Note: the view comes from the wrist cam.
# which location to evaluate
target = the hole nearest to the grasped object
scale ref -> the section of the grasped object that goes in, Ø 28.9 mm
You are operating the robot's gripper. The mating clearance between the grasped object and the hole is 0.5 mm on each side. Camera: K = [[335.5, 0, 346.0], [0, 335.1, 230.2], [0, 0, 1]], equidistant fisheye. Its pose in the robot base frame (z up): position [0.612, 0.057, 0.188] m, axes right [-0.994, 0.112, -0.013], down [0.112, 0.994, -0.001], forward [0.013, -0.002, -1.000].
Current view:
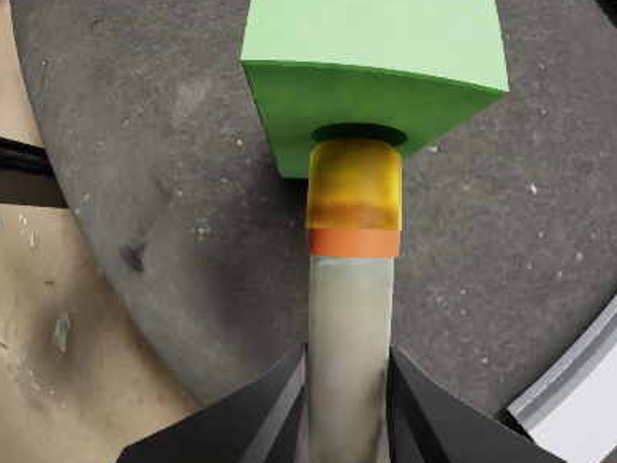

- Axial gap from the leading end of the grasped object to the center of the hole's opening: 2.9 mm
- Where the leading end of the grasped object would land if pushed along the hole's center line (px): [356, 139]
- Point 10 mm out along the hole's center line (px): [358, 169]
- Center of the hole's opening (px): [358, 137]
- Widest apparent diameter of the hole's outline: 98 px
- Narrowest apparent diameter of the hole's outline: 27 px
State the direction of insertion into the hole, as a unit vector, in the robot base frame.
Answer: [-0.14, -0.99, 0.00]
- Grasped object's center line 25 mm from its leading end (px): [353, 228]
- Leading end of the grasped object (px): [356, 148]
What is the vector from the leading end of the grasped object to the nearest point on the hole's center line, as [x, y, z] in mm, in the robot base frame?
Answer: [-0.8, 0.1, 1.9]
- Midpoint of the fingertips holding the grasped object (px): [347, 358]
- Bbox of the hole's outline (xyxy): [310, 122, 408, 149]
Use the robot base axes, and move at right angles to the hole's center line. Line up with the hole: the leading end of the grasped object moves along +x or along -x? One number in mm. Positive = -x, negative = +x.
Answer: 0.8
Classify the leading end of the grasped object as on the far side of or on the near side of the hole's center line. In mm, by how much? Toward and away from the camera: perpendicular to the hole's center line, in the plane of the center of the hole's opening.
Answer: 1.9 mm to the far side
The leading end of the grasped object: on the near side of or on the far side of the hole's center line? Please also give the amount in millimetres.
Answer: 1.9 mm to the far side
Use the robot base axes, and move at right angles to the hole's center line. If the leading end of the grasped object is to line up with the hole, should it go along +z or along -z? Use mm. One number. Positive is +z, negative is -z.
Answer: 1.9
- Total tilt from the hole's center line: 0.8 deg
